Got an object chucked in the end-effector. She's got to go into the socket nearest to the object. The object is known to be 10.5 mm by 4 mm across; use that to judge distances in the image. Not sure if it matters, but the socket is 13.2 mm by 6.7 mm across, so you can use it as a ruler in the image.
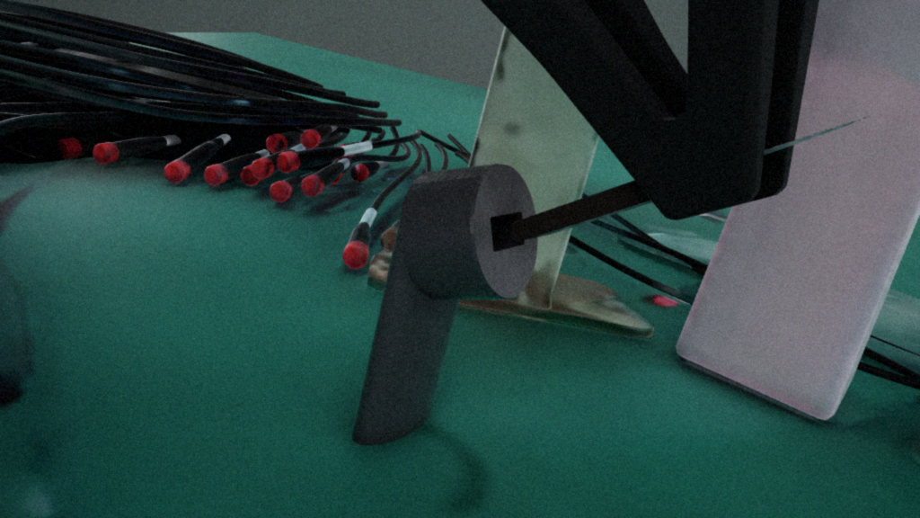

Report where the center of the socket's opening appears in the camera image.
(508, 231)
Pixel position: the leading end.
(526, 230)
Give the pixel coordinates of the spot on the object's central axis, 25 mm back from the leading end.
(635, 194)
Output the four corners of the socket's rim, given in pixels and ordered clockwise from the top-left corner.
(490, 217), (521, 211), (524, 244), (493, 252)
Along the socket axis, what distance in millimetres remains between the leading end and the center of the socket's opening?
3.8 mm
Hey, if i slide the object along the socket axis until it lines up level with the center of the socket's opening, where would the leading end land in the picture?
(509, 231)
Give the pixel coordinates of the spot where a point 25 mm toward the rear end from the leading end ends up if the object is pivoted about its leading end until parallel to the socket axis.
(651, 222)
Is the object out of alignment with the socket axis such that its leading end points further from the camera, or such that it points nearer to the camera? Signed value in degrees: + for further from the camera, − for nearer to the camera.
+12
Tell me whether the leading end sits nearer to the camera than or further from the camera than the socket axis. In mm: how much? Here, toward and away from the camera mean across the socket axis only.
0.5 mm further
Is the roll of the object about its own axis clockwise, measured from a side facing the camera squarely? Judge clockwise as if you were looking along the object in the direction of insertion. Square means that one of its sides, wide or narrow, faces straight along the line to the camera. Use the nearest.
yes
